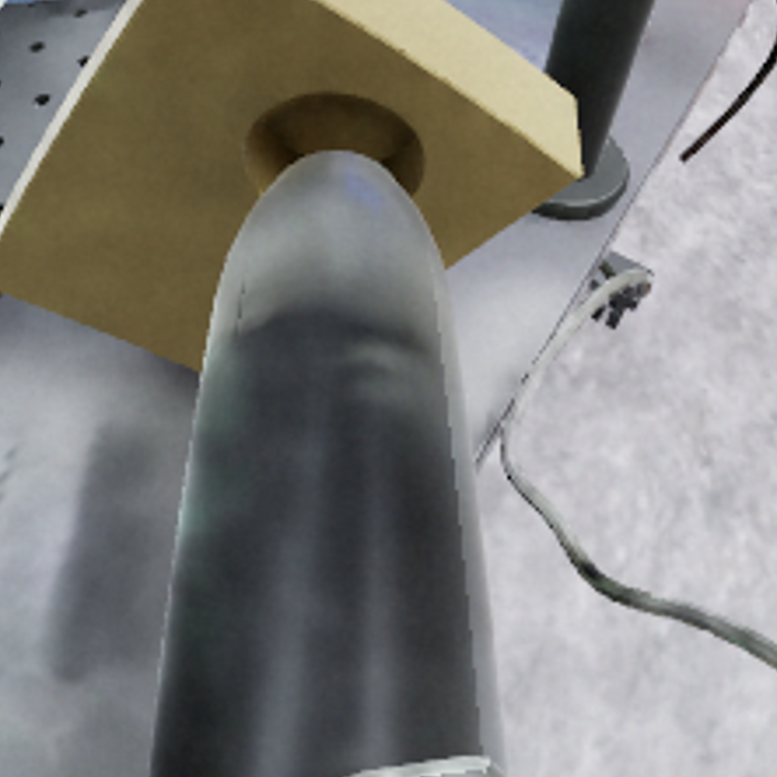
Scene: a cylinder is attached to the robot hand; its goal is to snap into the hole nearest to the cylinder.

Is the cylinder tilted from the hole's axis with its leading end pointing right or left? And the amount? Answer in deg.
left, 3°
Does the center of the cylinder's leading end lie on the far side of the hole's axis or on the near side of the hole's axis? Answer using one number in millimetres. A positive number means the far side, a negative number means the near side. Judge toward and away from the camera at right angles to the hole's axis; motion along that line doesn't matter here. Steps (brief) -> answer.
Leading end at (335, 203), hole at (333, 162)
Gap along the axis ≈ 16.6 mm
Pushed straight in, it lands at (343, 148)
Its miss has a component of 15.3 px to the near side
Scale that way ≈ 3.5 px/mm
Offset = 15.3 / 3.5 = 4.4 mm
=> -4.4
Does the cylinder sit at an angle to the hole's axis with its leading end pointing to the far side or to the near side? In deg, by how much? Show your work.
If it were straight, the cylinder would be seen about 45° from end-on
It's seen about 30° from end-on
Its back end leans 45 - 30 = 15° to the near side, so its leading end points to the far side
=> far side, 15°
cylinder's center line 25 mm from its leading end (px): (334, 275)
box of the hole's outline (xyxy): [242, 92, 425, 224]
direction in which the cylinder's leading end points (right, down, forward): [-0.03, -0.83, 0.55]
